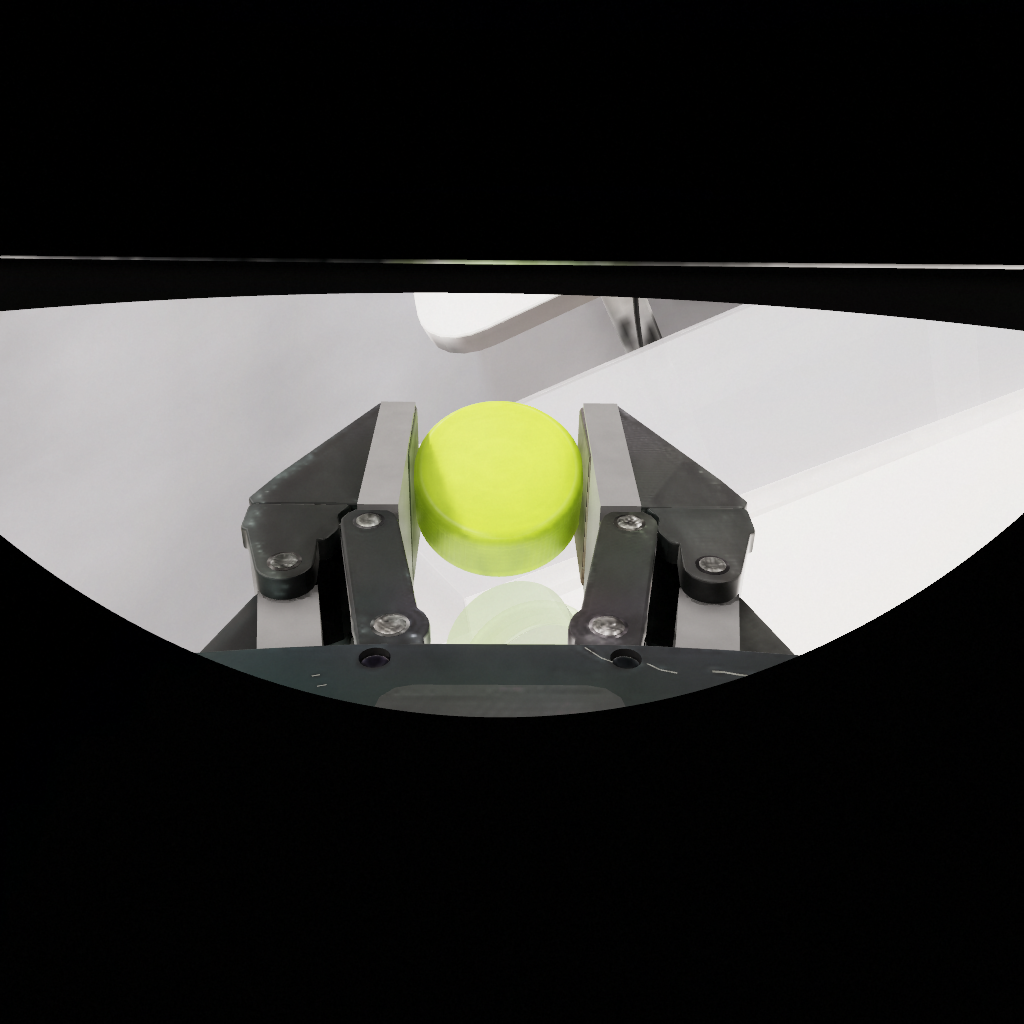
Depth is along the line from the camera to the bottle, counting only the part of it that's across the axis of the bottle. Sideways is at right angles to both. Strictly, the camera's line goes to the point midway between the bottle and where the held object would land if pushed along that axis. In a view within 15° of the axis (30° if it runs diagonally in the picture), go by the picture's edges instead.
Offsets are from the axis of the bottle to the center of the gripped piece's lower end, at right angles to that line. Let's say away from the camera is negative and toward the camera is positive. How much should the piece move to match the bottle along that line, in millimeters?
+9 mm
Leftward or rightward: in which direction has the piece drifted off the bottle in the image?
Rightward
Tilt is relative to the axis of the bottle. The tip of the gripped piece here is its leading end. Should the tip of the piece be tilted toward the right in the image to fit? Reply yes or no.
yes
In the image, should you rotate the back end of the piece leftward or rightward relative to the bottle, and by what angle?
Leftward, 16°
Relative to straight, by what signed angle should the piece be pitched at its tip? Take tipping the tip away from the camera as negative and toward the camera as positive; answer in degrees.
+18°
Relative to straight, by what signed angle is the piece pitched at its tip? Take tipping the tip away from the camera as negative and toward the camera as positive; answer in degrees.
-18°
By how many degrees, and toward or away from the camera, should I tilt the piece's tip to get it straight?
18 degrees, toward the camera.
